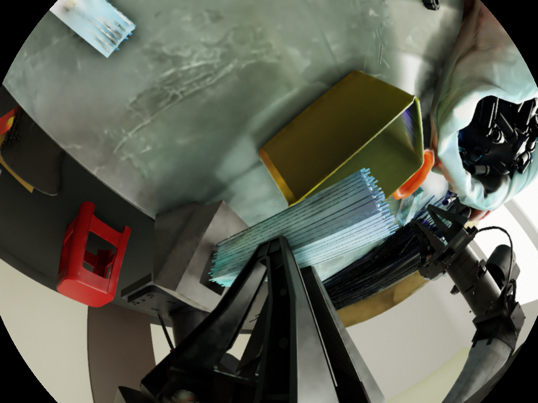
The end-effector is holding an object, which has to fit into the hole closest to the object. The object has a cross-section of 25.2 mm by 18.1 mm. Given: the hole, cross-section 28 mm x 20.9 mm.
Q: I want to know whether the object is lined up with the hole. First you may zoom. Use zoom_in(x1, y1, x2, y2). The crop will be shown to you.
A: zoom_in(120, 140, 380, 400)
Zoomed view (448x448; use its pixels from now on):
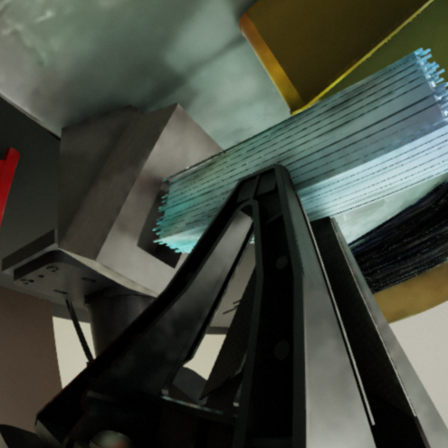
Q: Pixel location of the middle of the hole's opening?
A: (169, 224)
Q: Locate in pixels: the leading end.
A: (175, 219)
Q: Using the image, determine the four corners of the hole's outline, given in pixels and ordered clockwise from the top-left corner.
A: (165, 177), (200, 206), (175, 269), (133, 244)
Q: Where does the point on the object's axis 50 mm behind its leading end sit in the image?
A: (286, 174)
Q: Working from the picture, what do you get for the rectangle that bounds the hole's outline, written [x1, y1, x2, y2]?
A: [133, 177, 200, 269]
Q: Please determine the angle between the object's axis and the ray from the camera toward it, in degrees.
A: 40.1 degrees
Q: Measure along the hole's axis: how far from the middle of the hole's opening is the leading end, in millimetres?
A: 4.1 mm
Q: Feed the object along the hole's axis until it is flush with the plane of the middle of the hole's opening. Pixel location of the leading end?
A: (168, 218)
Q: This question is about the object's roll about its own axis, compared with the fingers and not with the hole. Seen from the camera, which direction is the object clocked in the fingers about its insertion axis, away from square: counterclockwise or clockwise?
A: counterclockwise
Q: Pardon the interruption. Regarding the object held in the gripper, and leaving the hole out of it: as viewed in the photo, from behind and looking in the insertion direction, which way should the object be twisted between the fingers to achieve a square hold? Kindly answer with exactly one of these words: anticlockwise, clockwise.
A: clockwise
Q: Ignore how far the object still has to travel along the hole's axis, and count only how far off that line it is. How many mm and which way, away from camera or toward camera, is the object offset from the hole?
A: 0.8 mm toward the camera.
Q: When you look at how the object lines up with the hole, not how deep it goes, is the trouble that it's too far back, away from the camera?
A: No
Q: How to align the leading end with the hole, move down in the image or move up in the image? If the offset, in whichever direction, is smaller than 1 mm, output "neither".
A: down
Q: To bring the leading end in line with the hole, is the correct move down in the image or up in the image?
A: down
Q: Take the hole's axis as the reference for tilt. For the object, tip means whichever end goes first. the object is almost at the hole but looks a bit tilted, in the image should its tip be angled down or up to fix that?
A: its tip should be angled up.
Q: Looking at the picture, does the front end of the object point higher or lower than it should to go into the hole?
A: lower
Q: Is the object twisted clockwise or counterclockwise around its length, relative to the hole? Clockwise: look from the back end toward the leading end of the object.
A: counterclockwise
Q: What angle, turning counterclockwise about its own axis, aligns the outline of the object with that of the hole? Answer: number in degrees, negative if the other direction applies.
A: -5.3
